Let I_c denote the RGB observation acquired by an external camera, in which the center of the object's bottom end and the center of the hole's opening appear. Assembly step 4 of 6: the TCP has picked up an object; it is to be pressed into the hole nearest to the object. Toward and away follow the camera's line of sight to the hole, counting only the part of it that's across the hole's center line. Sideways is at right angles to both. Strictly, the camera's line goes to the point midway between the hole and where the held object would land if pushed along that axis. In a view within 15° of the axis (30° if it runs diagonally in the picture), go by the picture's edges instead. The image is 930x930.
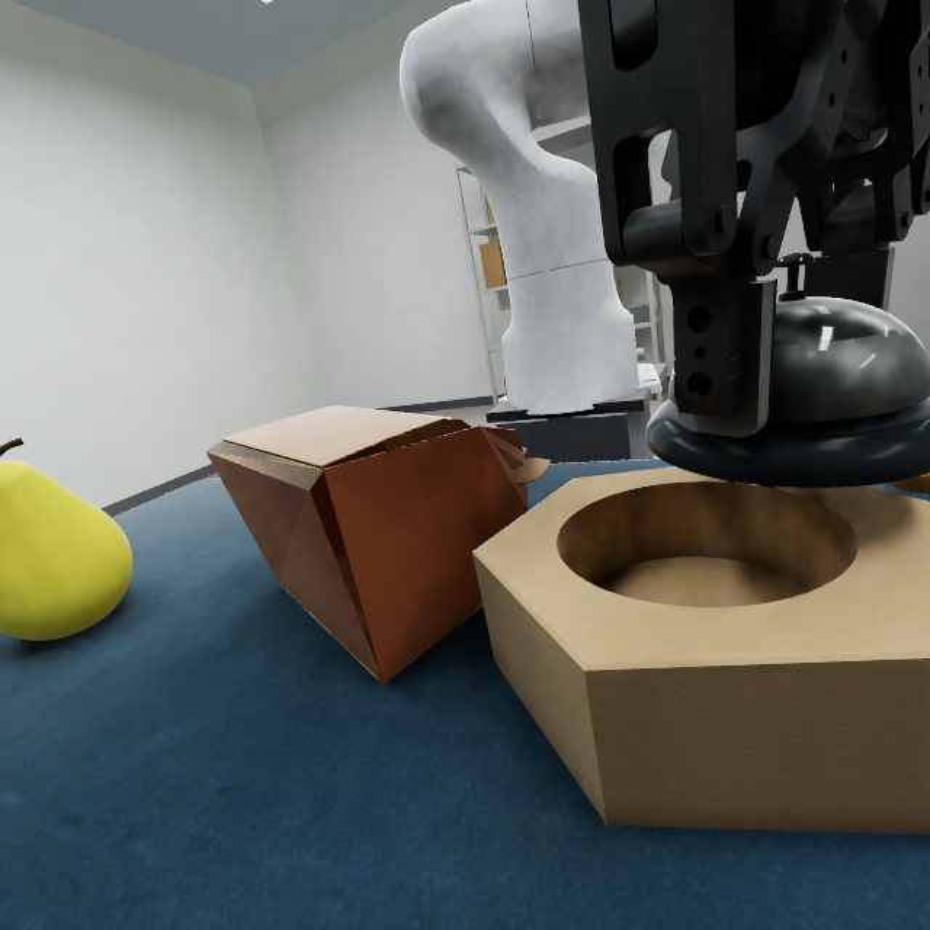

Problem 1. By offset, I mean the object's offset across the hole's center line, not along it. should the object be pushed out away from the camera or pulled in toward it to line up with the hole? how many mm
pulled in toward the camera, 23.5 mm

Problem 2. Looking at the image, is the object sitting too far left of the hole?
No

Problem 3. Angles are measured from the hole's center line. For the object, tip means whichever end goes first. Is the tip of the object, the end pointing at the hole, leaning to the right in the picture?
No

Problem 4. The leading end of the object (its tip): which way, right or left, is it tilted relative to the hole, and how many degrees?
Left, 3°

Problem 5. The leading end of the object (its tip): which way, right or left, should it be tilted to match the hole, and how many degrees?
Right, 3°

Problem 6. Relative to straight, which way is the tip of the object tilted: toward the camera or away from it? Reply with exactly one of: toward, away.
away

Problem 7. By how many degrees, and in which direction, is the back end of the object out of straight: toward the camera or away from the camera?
2°, toward the camera
